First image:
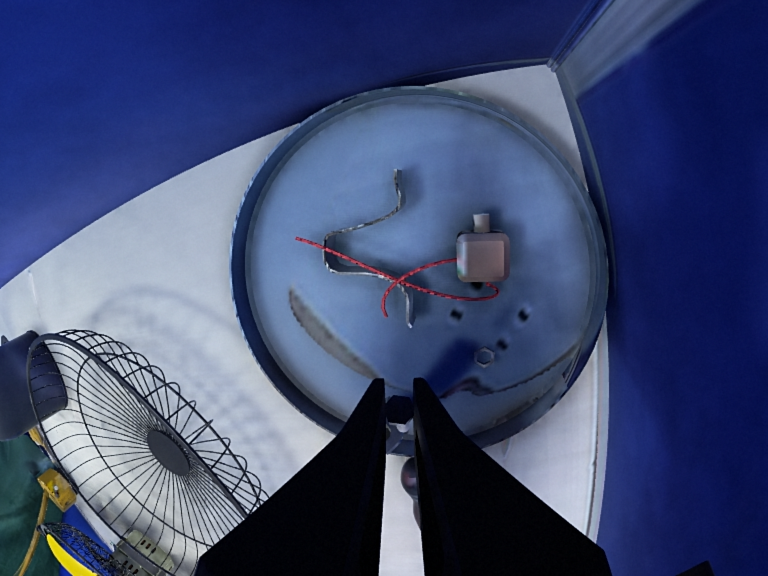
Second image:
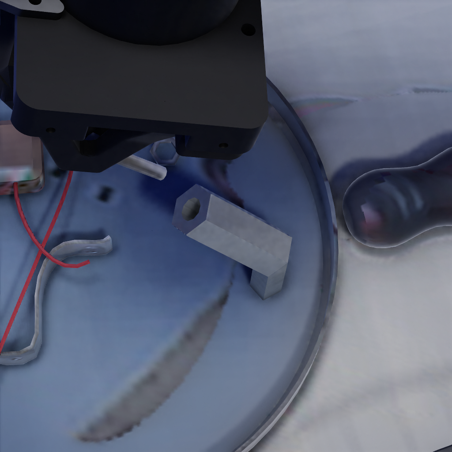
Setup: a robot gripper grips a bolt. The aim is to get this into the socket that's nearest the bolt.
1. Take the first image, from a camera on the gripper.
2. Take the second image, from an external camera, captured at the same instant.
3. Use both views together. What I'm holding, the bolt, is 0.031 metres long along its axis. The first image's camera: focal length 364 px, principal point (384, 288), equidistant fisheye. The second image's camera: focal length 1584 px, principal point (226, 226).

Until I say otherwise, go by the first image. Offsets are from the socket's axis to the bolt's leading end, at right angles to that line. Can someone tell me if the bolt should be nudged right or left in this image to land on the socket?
It should be nudged left.

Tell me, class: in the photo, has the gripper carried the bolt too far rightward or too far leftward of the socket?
It has carried it too far rightward.

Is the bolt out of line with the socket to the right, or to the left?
right

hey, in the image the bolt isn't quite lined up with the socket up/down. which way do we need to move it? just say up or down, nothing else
down

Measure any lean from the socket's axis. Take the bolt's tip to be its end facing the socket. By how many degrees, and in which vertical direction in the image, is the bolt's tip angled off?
5° down

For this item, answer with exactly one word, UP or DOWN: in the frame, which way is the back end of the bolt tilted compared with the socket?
UP

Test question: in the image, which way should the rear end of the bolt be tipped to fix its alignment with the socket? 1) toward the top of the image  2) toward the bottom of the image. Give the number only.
2

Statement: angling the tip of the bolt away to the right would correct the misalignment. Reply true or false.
false
